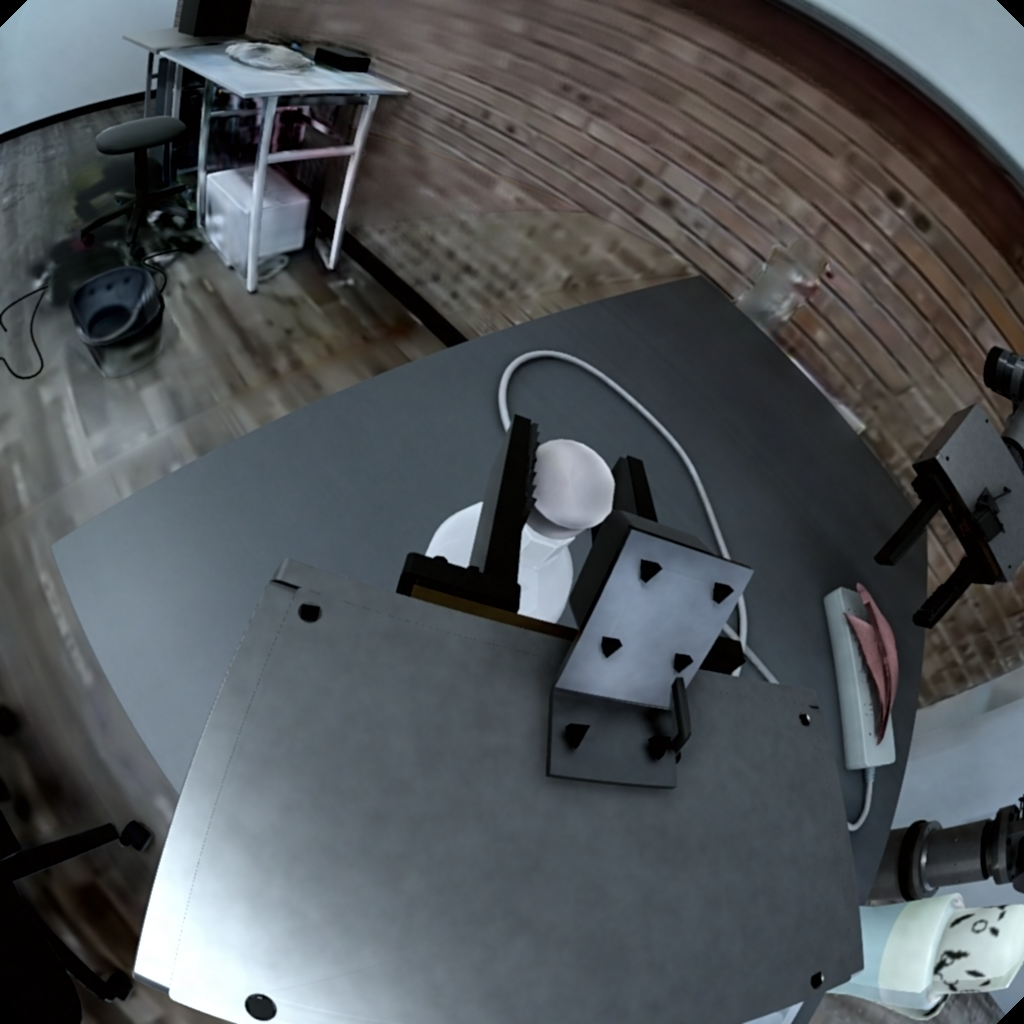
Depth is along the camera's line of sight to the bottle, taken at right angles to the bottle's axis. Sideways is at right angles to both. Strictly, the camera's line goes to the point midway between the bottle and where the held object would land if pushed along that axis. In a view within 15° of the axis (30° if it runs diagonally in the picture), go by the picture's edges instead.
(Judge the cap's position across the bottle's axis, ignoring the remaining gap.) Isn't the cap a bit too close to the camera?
No

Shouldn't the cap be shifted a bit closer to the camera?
Yes

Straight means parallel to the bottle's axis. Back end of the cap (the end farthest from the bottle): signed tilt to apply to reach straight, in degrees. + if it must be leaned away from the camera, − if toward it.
11°

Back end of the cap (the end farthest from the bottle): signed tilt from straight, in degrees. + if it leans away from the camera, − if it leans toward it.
-11°

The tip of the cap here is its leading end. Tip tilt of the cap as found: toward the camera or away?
As found, the tip is tilted 11° away from the camera.
